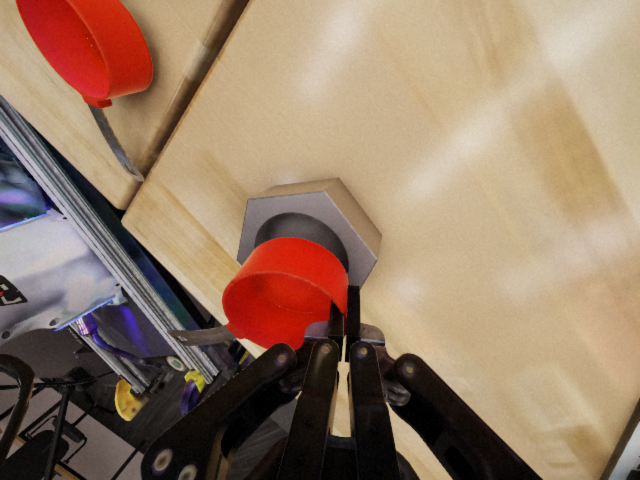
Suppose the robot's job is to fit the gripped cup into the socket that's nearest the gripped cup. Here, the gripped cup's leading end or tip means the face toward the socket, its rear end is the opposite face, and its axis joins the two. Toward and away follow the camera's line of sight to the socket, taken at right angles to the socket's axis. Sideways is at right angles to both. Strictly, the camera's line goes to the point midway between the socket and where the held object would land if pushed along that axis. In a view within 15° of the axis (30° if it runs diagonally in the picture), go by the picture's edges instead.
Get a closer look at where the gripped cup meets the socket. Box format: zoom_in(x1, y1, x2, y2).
zoom_in(200, 170, 410, 380)
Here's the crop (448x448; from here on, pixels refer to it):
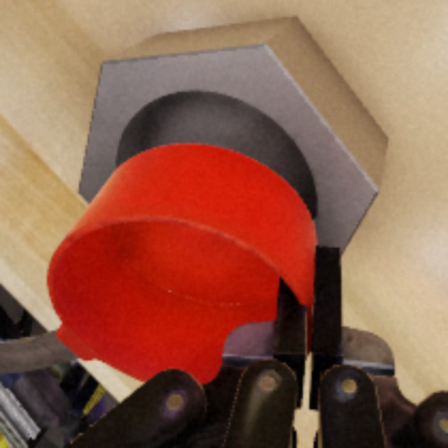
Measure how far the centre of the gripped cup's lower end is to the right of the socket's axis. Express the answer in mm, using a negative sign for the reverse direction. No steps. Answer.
6.2
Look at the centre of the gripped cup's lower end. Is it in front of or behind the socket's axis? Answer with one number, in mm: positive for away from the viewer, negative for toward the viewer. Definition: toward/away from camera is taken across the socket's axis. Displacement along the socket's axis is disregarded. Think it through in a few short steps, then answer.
Leading end at (208, 230), socket at (211, 192)
Gap along the axis ≈ 11.0 mm
Pushed straight in, it lands at (220, 212)
Its miss has a component of 11.0 px away from the viewer
Scale that way ≈ 2.31 px/mm
Offset = 11.0 / 2.31 = 4.8 mm
So: 4.8
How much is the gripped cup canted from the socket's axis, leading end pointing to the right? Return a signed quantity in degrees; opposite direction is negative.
-11
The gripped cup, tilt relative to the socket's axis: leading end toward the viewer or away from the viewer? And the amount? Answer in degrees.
toward, 3°
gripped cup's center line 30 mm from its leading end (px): (182, 304)
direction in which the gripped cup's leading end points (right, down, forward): [0.16, -0.56, 0.81]
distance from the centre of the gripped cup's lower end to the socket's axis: 7.8 mm
